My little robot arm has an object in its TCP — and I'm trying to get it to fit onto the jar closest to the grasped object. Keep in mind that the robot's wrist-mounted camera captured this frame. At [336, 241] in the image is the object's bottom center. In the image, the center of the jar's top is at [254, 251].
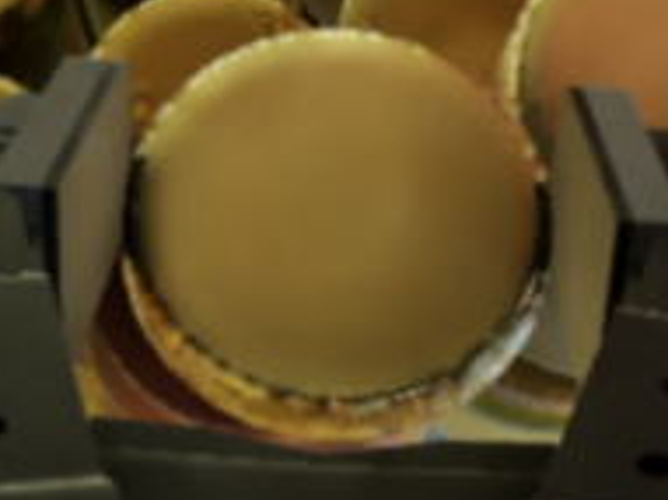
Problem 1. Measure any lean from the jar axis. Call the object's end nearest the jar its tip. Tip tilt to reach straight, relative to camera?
7° away from the camera.
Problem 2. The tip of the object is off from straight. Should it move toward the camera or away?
away
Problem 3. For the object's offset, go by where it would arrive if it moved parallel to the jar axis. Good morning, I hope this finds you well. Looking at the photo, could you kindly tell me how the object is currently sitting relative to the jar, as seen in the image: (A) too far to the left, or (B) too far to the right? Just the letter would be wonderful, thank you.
B
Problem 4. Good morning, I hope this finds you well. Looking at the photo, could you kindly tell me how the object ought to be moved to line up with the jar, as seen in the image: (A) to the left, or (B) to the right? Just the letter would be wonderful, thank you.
A
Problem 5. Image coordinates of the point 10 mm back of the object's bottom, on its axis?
[338, 206]
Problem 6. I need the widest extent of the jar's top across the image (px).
351 px
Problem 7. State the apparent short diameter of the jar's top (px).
324 px
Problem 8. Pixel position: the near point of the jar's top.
[262, 423]
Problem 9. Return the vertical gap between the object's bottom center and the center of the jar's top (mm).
4.6 mm
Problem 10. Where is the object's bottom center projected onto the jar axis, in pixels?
[252, 240]
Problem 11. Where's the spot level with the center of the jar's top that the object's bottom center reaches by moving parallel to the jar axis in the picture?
[336, 252]
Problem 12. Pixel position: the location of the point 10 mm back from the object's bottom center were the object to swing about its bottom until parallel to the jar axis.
[337, 215]
